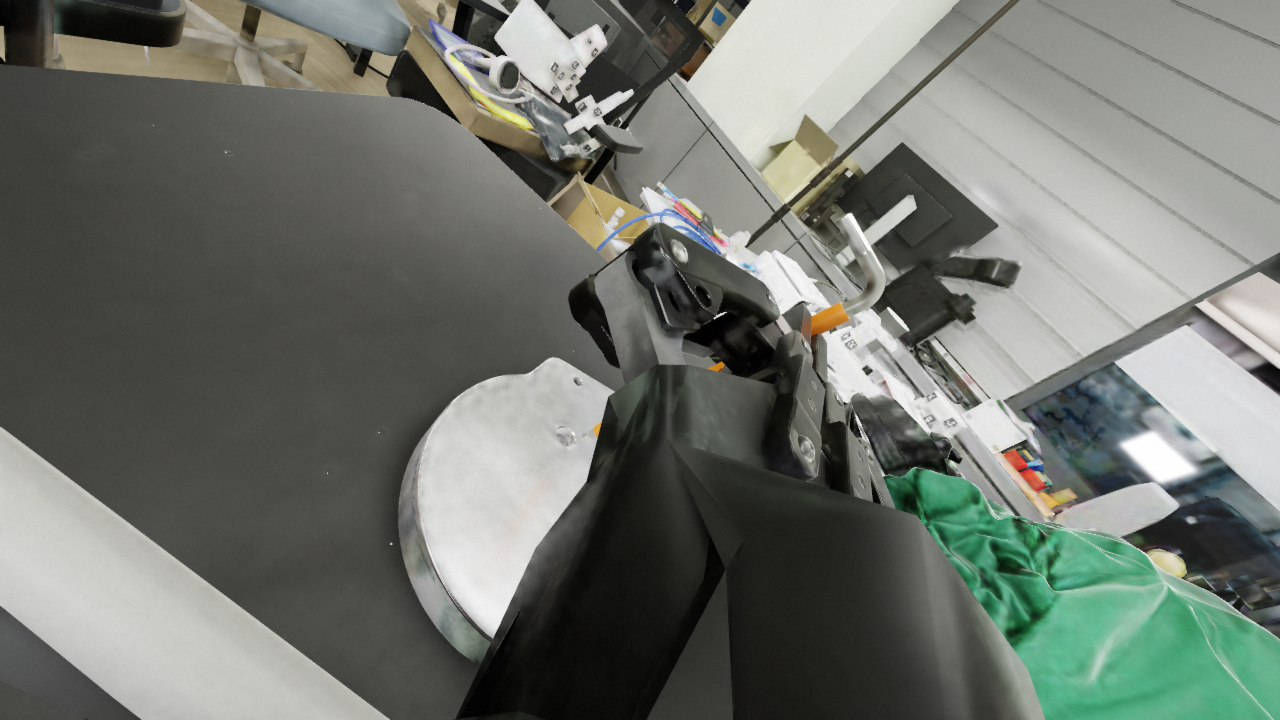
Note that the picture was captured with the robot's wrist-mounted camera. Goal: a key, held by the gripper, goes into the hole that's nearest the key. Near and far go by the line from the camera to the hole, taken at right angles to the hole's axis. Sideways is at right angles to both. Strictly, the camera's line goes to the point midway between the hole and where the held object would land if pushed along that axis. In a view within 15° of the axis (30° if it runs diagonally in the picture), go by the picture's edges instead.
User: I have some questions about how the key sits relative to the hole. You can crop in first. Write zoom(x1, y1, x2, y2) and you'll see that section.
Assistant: zoom(520, 400, 620, 500)
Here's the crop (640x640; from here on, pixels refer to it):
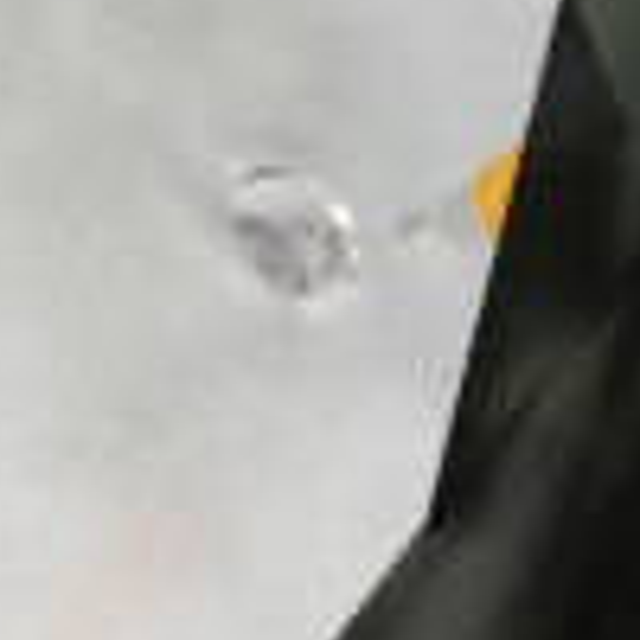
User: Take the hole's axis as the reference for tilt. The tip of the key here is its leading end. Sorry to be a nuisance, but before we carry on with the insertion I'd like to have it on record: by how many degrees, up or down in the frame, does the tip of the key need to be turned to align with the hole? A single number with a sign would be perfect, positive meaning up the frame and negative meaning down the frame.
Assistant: -12°
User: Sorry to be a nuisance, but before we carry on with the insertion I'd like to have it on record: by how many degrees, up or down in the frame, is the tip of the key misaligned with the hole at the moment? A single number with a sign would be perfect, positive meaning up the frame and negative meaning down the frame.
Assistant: +12°
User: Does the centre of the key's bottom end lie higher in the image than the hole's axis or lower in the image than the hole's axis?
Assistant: lower
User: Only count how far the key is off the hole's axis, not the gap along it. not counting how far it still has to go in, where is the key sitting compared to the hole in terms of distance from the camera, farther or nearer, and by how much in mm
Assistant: nearer, 5.4 mm
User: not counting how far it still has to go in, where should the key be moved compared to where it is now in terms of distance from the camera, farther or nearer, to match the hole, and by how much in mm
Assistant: farther, 5.4 mm
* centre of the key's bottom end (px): (406, 250)
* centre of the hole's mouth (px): (296, 231)
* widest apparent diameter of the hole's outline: 137 px
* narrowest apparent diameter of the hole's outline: 95 px
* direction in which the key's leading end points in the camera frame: [-0.75, 0.43, 0.50]
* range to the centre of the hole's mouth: 25.7 cm
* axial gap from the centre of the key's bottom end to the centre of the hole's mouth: 12.4 mm
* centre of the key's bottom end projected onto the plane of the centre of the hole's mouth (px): (320, 325)
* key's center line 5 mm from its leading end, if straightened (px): (441, 219)
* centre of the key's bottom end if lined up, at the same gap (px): (379, 155)
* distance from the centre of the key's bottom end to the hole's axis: 9.1 mm
